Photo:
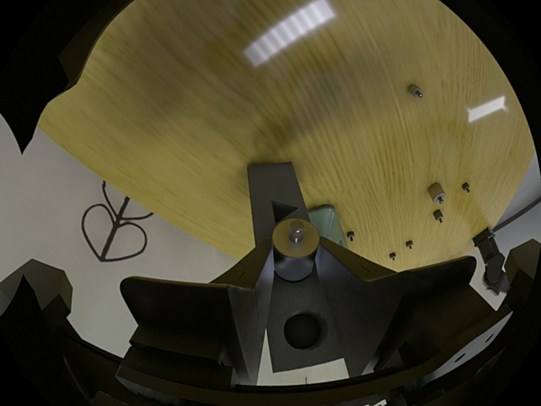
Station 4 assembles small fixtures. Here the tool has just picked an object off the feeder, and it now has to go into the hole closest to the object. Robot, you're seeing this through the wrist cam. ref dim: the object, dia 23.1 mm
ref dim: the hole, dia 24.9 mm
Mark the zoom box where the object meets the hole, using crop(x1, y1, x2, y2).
crop(250, 210, 360, 320)
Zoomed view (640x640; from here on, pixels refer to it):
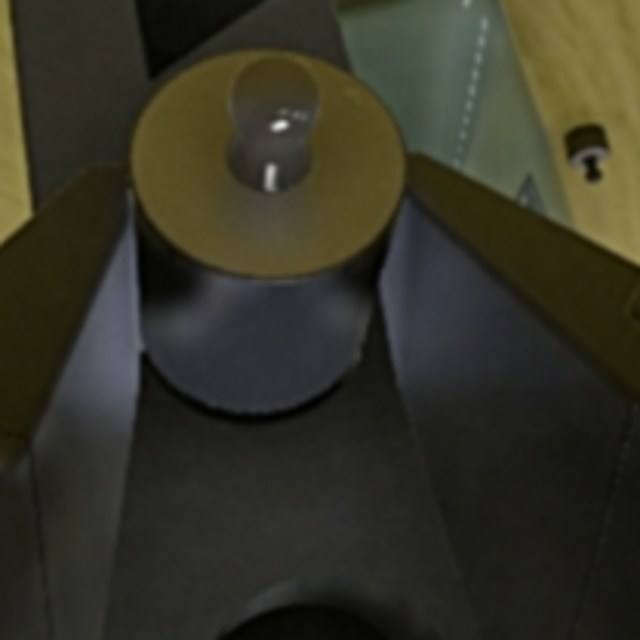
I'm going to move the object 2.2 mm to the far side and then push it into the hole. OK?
No. Tilt the object's back end 5° to the near side, pivoting on its leading end. Then make that move, and slide it straight in.
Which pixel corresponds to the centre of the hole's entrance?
(250, 313)
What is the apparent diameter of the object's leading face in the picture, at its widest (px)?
231 px
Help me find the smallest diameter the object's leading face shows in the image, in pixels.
202 px
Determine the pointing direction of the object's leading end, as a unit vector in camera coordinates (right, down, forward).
[0.04, 0.69, 0.72]
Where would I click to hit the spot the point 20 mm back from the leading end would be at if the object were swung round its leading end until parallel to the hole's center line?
(266, 221)
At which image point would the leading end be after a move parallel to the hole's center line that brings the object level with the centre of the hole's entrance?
(247, 332)
